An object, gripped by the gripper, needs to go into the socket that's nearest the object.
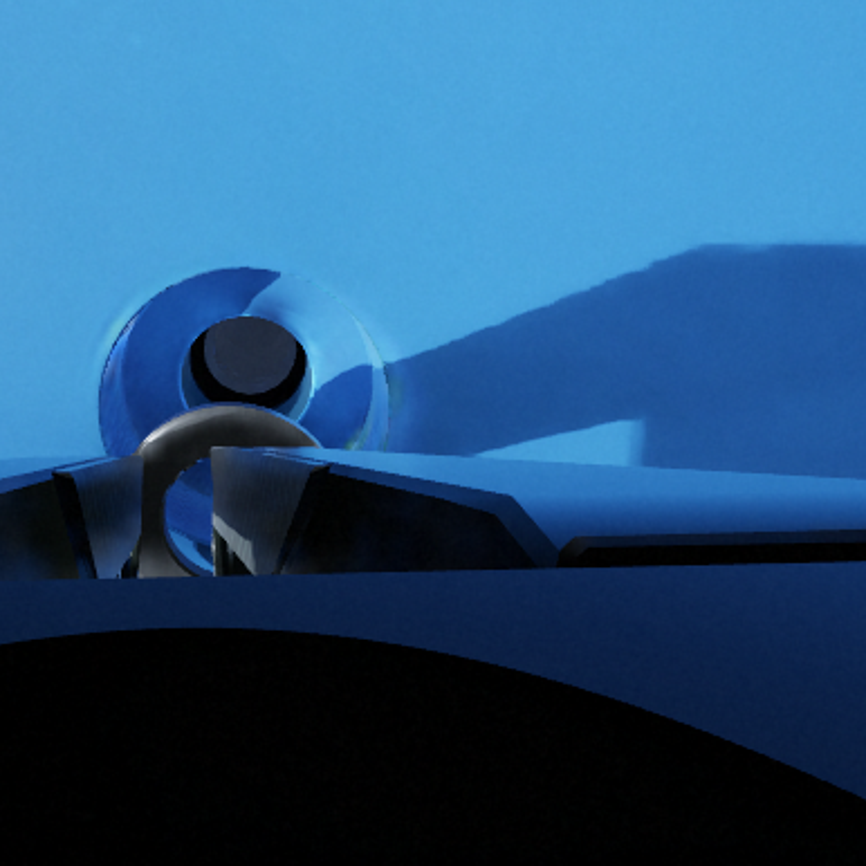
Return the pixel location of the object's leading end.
(230, 511)
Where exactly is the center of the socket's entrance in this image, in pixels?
(244, 411)
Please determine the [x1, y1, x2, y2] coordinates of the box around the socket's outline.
[99, 268, 389, 548]
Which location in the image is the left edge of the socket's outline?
(99, 400)
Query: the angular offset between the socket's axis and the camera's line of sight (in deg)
18 deg
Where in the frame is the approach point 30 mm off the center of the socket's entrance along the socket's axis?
(237, 508)
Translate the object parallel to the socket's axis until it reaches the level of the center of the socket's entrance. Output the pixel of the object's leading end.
(232, 490)
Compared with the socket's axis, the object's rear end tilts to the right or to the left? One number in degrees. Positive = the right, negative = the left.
-1
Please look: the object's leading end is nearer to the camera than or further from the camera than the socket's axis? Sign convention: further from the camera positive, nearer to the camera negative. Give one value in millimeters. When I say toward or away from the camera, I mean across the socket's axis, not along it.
12
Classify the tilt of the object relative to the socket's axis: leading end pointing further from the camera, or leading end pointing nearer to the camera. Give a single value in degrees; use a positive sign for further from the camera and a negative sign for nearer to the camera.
0
